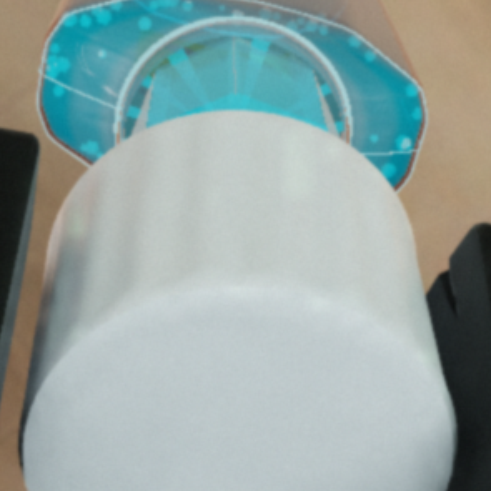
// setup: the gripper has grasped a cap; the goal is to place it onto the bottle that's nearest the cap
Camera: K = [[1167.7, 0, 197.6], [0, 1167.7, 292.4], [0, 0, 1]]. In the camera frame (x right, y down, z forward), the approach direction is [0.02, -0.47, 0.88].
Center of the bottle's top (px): (236, 208)
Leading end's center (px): (230, 275)
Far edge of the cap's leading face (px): (234, 419)
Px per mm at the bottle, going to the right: 13.5
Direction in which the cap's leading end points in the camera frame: [0.01, -0.54, 0.84]
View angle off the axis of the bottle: 24°
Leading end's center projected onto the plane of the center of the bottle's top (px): (229, 188)
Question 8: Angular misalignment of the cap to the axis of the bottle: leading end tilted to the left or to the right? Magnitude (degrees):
0°
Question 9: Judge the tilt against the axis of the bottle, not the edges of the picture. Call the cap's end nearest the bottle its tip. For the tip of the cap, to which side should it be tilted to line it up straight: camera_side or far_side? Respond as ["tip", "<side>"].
["tip", "far_side"]
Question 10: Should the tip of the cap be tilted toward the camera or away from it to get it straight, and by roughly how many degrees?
Away from the camera, 5°
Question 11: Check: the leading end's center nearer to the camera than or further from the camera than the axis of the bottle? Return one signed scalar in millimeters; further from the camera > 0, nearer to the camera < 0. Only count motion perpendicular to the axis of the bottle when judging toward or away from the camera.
-1.6
